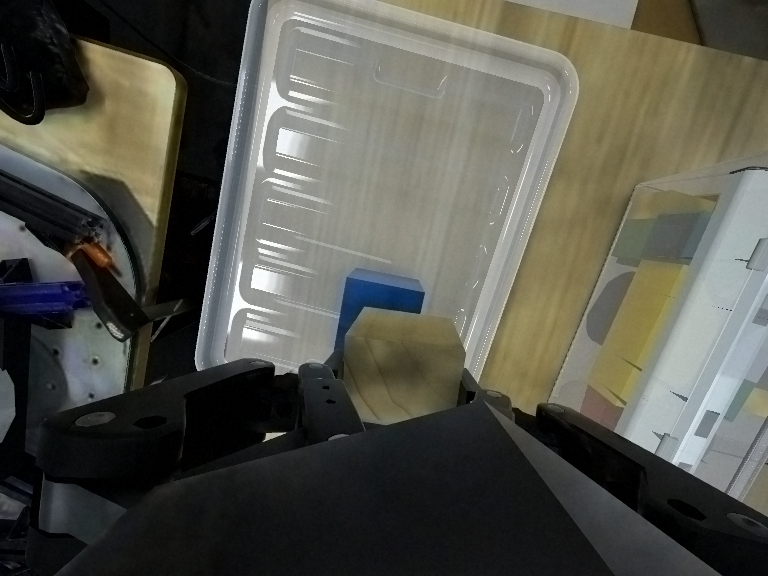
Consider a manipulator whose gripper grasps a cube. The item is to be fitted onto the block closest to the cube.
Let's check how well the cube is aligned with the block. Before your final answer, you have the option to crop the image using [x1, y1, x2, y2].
[290, 220, 560, 490]
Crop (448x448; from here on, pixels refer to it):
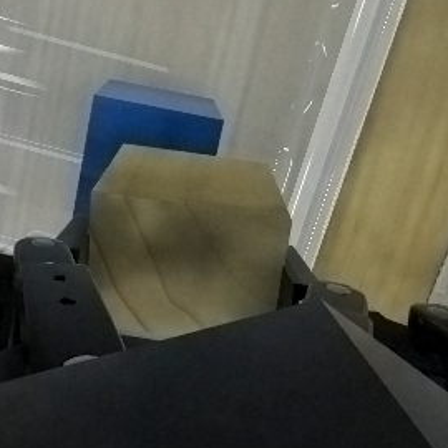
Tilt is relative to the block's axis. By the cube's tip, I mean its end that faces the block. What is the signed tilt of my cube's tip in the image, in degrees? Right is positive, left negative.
4°
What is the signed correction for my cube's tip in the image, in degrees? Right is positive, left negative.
-4°
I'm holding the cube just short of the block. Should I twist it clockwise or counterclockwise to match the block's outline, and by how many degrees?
Clockwise, 4 degrees.
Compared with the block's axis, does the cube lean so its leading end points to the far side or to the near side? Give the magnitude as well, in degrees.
0°
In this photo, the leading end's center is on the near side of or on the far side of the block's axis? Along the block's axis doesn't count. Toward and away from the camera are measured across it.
Far side
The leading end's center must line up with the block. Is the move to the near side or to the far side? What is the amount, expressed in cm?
Near side, 1.09 cm
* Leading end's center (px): (186, 223)
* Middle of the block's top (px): (146, 170)
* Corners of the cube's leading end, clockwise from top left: (123, 142), (269, 162), (246, 302), (108, 280)
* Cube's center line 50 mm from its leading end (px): (177, 298)
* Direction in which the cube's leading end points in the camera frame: [0.10, -0.18, 0.98]
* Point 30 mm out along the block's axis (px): (142, 196)
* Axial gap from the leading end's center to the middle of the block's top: 2.63 cm
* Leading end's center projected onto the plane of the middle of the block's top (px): (184, 197)
